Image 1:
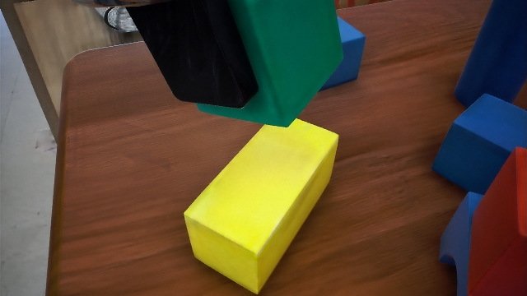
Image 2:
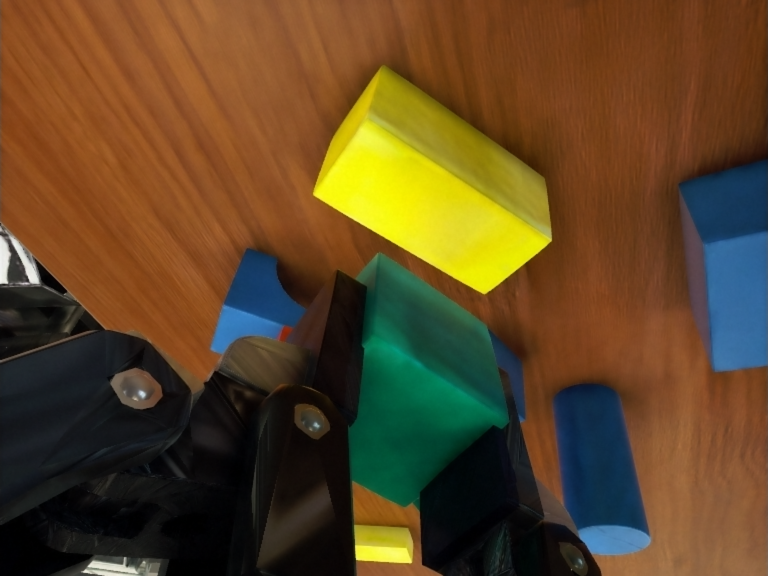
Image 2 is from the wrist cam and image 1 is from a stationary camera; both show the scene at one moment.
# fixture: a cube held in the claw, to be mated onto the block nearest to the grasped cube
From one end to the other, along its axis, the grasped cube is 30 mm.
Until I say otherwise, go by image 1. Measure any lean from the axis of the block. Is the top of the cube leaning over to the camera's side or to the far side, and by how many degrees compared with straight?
To the far side, 4 degrees.
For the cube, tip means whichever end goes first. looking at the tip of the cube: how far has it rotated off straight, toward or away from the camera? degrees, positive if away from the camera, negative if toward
-4°
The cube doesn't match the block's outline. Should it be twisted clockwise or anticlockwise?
anticlockwise
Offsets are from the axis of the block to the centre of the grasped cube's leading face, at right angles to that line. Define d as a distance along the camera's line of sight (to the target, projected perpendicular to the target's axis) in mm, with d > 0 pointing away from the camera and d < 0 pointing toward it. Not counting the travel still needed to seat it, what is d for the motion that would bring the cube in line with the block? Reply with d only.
6.6
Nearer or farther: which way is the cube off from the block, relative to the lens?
Nearer
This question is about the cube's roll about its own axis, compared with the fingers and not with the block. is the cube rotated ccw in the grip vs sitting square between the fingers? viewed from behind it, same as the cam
no
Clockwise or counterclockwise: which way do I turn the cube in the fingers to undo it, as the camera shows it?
counterclockwise
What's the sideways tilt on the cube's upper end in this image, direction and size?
Left, 17°
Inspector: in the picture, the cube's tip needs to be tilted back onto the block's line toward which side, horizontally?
Left
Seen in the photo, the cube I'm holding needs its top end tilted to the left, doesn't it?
No
